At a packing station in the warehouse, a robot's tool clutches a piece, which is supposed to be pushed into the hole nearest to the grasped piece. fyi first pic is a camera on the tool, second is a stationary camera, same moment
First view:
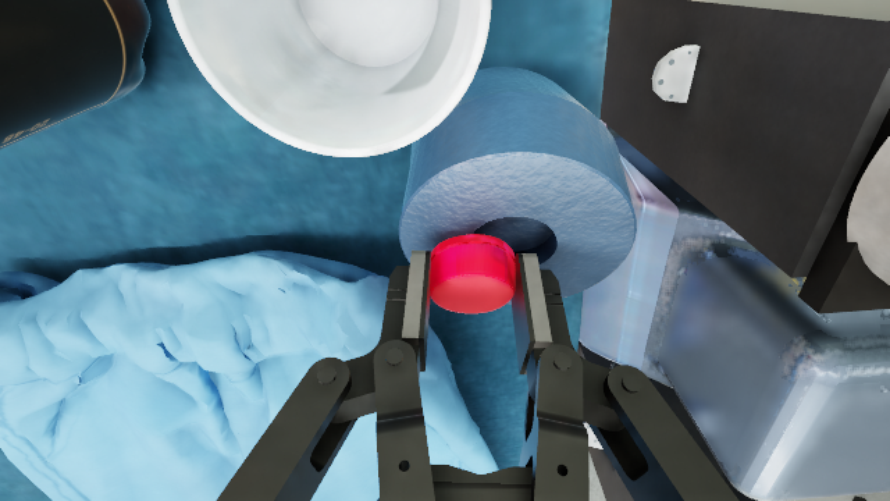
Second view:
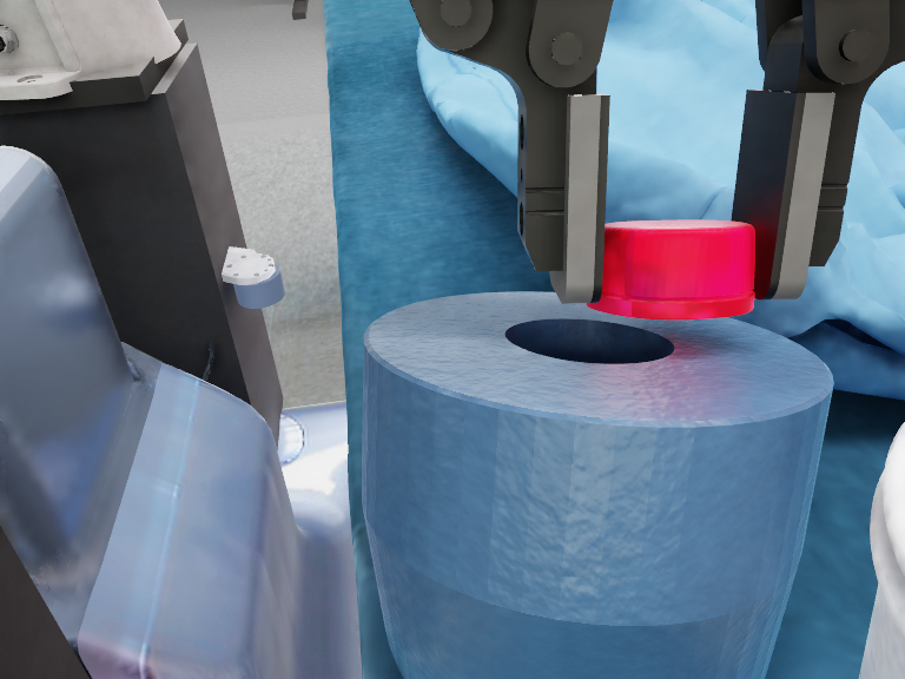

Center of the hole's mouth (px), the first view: (513, 245)
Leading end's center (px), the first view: (472, 258)
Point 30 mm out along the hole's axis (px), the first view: (514, 313)
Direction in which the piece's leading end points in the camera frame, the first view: [0.03, -0.83, 0.56]
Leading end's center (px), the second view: (667, 306)
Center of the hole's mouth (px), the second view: (588, 339)
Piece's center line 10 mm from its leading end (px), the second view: (669, 255)
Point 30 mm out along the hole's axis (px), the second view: (603, 184)
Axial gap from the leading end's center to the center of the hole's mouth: 6.9 mm
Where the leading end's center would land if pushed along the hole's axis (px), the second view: (663, 340)
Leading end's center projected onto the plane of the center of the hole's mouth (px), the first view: (473, 244)
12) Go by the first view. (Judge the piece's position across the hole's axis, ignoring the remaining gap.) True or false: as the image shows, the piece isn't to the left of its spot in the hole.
False
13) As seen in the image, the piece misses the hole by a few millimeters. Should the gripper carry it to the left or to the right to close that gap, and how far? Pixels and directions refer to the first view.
To the right, 15.2 mm
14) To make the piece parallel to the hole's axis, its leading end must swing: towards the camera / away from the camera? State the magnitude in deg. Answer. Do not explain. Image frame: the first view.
5 degrees away
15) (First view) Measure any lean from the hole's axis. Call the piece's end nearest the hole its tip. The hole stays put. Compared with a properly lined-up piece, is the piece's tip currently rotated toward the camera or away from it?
The tip is rotated 5° toward the camera.
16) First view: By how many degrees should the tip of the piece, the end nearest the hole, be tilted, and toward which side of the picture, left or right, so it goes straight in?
3° to the right
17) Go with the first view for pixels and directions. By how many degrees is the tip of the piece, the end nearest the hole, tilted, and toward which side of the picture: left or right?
3° to the left
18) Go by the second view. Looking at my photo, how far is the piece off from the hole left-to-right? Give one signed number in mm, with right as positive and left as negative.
+14.5 mm
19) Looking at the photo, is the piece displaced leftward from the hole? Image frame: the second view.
No
